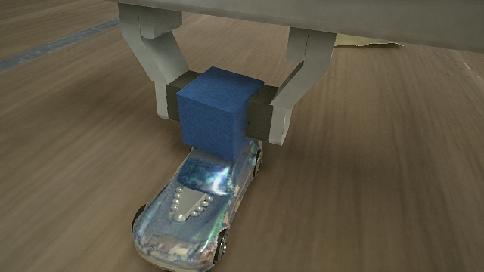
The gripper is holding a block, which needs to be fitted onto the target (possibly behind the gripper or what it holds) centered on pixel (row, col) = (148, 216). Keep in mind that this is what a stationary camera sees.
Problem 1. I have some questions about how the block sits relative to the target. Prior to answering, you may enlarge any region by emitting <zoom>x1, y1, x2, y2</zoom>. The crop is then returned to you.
<zoom>140, 60, 280, 200</zoom>
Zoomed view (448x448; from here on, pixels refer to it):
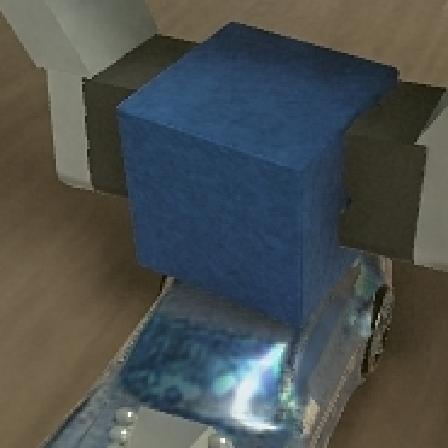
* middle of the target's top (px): (245, 282)
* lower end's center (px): (266, 243)
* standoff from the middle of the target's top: 2.0 mm
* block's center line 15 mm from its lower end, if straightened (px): (268, 147)
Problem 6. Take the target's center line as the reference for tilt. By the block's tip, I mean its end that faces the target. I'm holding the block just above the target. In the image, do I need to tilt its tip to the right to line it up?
No
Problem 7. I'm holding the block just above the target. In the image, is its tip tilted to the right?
Yes
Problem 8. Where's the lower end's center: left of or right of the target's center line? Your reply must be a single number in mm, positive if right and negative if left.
2.7
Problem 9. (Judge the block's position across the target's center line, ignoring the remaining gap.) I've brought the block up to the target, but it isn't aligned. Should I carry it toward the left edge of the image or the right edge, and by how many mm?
The left edge, 2.7 mm
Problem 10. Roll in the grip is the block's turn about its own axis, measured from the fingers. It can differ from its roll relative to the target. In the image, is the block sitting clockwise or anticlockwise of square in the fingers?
clockwise
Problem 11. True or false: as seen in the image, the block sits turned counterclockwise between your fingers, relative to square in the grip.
False
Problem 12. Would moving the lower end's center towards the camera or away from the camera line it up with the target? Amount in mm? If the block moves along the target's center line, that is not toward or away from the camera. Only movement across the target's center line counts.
6.3 mm towards
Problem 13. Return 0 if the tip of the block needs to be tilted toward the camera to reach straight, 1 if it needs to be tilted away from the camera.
0
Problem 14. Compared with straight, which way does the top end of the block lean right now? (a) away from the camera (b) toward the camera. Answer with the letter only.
b
